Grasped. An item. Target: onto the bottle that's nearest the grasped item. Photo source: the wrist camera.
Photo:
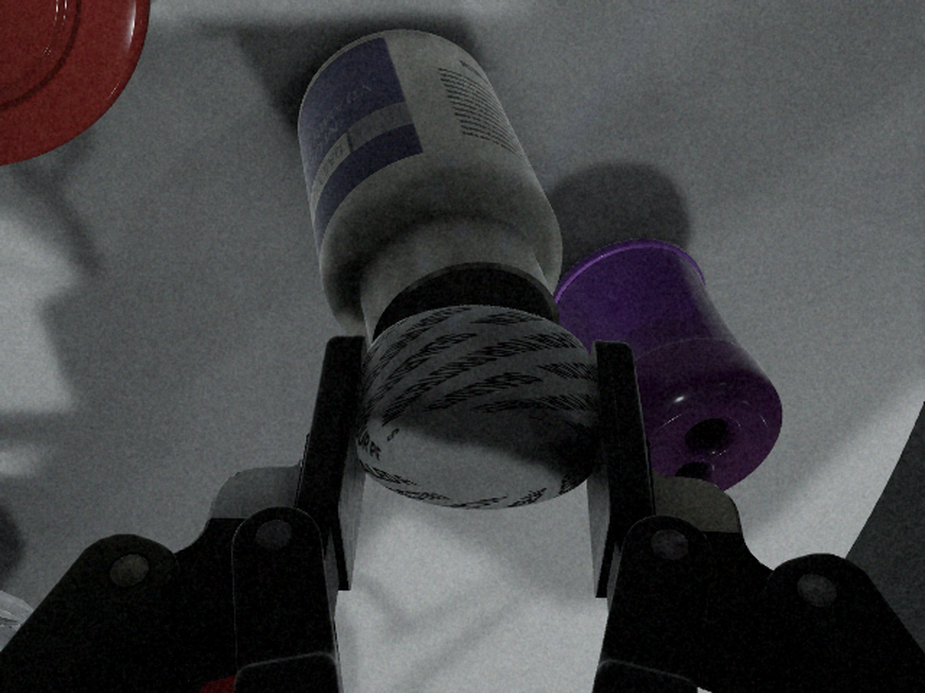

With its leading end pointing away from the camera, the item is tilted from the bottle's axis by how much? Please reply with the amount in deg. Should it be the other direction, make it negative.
-12
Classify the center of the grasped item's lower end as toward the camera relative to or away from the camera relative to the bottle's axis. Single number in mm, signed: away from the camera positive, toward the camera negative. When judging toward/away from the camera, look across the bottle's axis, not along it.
0
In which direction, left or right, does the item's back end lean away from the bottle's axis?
Left
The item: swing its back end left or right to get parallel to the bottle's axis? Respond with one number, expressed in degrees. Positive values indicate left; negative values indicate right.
-16
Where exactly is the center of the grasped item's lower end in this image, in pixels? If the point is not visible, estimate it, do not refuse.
(478, 372)
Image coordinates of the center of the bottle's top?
(467, 340)
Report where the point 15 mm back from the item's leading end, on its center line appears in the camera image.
(476, 450)
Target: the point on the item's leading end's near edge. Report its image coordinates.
(449, 303)
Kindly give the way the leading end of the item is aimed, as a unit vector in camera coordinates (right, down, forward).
[0.04, -0.82, 0.57]
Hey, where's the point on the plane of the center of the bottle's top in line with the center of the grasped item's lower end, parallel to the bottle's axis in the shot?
(468, 341)
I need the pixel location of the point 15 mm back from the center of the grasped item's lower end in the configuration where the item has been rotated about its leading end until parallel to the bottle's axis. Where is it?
(498, 435)
